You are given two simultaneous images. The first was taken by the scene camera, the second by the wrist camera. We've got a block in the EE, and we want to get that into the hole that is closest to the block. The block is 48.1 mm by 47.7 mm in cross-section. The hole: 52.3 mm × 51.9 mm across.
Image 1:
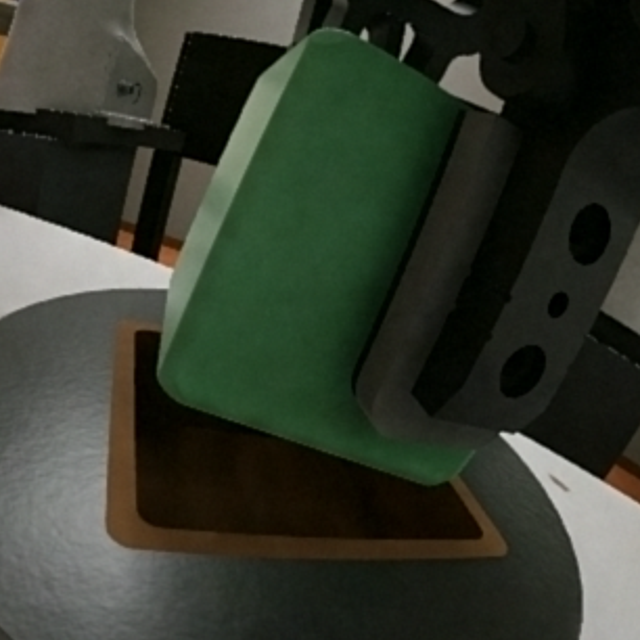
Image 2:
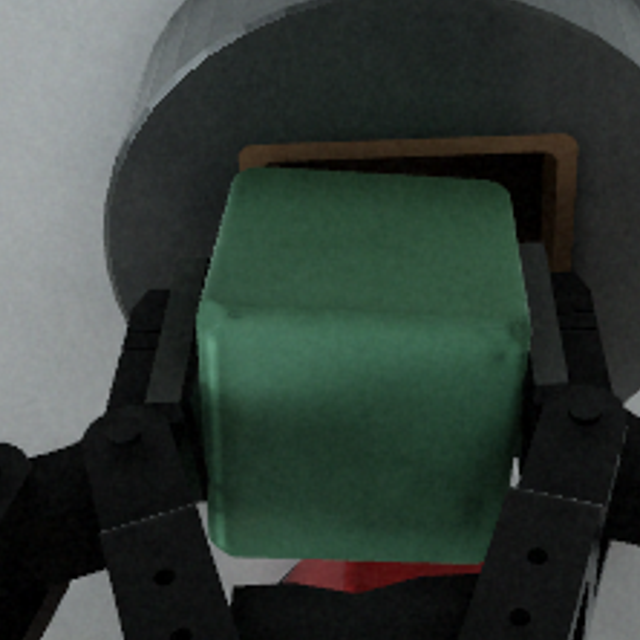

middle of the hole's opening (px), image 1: [294, 420]
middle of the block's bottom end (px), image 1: [290, 375]
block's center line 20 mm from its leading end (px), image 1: [344, 274]
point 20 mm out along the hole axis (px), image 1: [337, 309]
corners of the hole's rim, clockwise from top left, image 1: [134, 327], [366, 370], [489, 539], [136, 525]
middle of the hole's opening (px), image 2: [415, 274]
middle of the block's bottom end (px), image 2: [368, 286]
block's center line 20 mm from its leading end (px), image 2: [365, 347]
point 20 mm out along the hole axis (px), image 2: [417, 346]
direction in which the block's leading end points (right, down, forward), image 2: [-0.05, -0.57, 0.82]
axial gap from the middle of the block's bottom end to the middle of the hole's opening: 4 mm
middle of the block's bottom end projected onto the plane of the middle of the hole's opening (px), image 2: [369, 274]
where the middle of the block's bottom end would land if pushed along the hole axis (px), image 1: [283, 393]

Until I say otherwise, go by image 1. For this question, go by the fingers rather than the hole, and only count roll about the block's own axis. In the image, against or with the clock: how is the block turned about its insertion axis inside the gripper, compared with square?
with the clock

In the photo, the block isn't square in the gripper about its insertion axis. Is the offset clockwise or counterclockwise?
Clockwise

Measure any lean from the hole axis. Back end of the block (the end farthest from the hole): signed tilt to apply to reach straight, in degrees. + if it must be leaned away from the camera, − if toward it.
-4°

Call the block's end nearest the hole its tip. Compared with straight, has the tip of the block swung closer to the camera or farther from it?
closer

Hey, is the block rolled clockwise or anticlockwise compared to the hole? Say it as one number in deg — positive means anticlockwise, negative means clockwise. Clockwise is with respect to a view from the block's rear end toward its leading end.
-6

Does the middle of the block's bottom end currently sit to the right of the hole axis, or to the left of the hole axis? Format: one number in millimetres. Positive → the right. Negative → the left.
-3

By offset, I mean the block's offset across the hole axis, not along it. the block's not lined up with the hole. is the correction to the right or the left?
to the right

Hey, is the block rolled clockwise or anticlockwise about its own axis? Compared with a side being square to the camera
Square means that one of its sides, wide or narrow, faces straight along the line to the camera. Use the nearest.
anticlockwise

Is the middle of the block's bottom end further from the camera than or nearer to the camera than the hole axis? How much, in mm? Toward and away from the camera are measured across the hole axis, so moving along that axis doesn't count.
further, 8 mm

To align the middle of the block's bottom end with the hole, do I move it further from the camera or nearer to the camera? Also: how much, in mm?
nearer, 8 mm

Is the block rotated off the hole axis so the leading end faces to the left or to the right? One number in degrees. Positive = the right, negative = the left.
-7

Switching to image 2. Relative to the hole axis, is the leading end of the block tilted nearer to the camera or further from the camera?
further

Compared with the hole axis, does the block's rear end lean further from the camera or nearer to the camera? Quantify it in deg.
nearer, 8 degrees

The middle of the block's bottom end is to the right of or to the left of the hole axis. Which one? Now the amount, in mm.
left, 9 mm

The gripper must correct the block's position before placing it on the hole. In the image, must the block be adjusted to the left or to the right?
To the right
